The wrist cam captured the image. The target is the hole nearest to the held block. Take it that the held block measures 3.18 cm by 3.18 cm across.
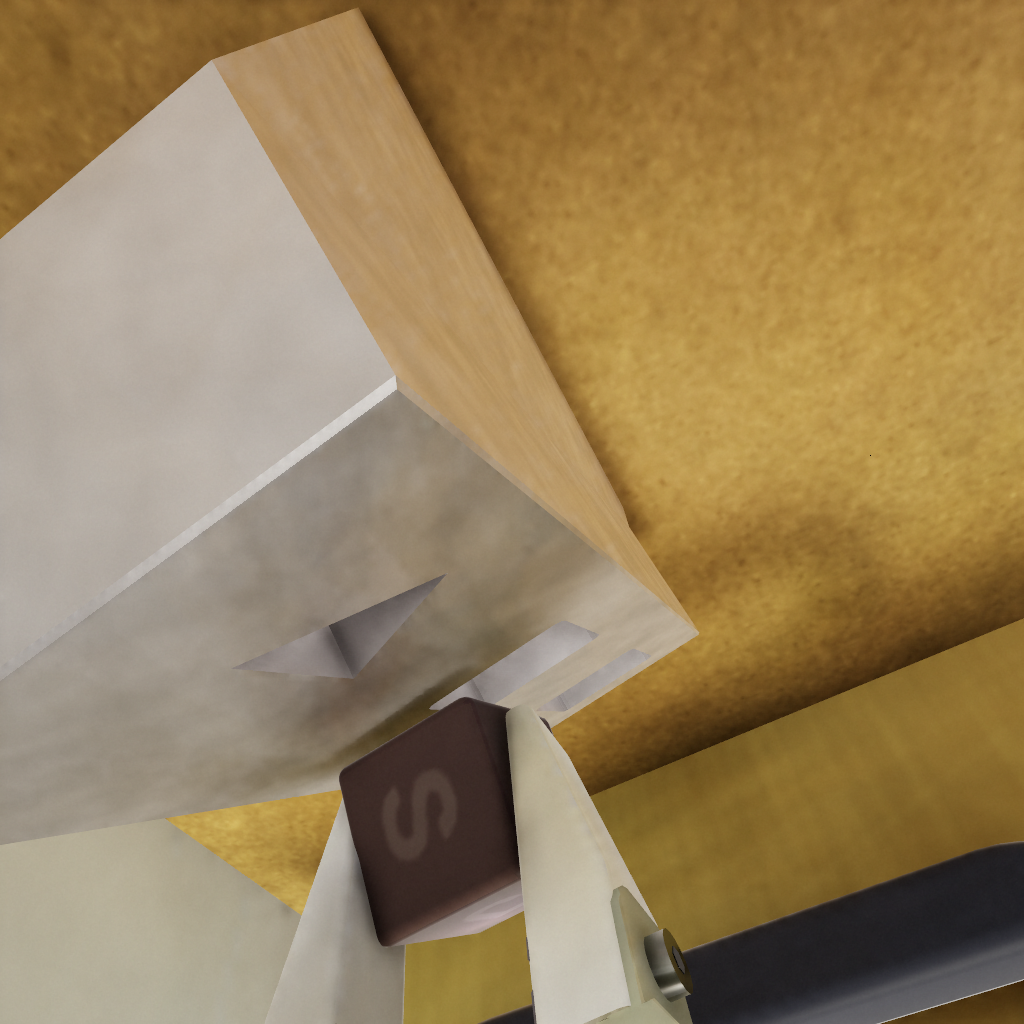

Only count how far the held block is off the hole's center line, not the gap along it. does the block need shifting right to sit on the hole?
yes
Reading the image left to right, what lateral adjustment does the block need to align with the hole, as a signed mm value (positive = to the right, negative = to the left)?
+20.0 mm
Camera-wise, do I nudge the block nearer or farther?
farther
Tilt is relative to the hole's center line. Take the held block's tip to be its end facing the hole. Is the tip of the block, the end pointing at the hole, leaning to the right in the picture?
Yes
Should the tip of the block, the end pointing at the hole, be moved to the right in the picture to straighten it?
No
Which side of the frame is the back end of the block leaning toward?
Left
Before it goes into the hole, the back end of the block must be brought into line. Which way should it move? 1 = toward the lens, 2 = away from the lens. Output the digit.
2
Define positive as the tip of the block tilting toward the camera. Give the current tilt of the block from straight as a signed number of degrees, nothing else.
-10
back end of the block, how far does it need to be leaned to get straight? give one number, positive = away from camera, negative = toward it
+10°
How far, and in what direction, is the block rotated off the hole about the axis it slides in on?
7 degrees counterclockwise
